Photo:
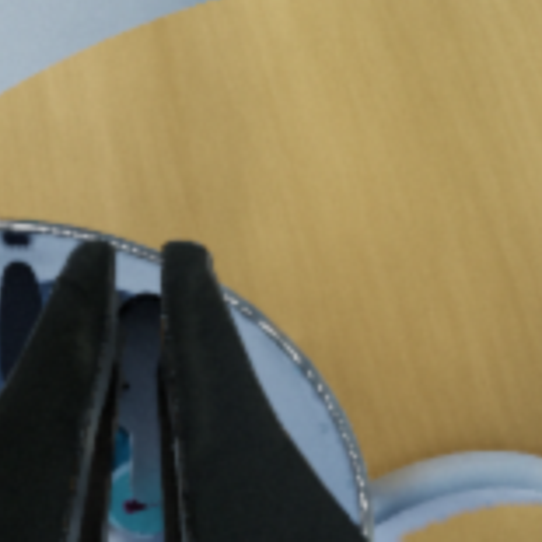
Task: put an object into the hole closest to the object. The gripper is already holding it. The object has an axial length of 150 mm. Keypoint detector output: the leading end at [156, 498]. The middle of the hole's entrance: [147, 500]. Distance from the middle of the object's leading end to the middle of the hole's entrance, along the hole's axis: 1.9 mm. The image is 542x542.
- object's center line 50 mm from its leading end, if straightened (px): [175, 478]

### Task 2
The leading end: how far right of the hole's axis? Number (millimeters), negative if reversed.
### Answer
2.1
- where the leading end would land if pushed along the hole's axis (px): [155, 499]

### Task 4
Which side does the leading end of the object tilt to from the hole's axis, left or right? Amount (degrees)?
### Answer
right, 5.0°

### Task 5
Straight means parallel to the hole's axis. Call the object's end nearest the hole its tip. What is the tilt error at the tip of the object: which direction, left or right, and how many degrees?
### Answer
Right, 5.0°

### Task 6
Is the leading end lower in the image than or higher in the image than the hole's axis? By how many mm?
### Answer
higher, 0.3 mm
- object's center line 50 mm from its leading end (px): [154, 463]
